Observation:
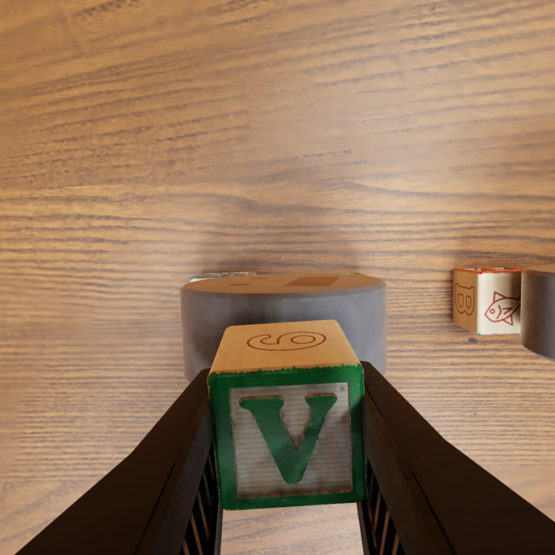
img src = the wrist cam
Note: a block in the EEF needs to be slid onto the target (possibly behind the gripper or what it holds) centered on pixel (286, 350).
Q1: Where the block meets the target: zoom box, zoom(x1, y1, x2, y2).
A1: zoom(200, 240, 450, 490)
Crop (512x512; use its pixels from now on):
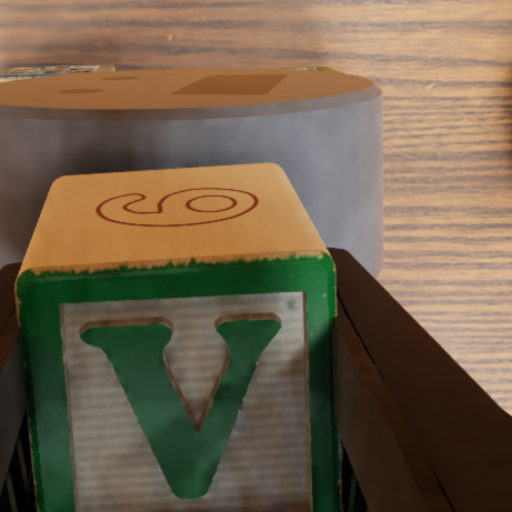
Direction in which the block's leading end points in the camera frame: [-0.01, -0.18, 0.98]
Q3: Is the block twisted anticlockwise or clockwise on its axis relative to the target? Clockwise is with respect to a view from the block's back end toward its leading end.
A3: Anticlockwise
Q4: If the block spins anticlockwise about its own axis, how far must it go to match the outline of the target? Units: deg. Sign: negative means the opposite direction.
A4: -2
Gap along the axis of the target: 10.9 mm
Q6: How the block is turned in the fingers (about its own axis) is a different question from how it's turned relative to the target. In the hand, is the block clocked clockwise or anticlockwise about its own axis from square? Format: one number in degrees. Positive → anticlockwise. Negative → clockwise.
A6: 1
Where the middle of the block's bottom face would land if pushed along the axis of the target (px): (172, 252)
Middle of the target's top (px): (177, 226)
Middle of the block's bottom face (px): (173, 277)
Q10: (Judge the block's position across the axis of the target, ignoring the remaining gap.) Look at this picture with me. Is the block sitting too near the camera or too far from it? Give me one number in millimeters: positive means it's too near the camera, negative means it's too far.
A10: -3.7 mm
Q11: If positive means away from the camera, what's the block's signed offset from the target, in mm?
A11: +3.7 mm
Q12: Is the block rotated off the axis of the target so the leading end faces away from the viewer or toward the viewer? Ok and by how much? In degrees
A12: 5 degrees toward
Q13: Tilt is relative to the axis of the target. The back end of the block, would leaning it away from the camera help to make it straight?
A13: No
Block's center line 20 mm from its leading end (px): (179, 356)
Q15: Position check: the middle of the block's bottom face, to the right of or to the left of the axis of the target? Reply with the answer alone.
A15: Left
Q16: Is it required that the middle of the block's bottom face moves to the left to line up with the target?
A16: No
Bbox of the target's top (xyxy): [111, 110, 241, 338]
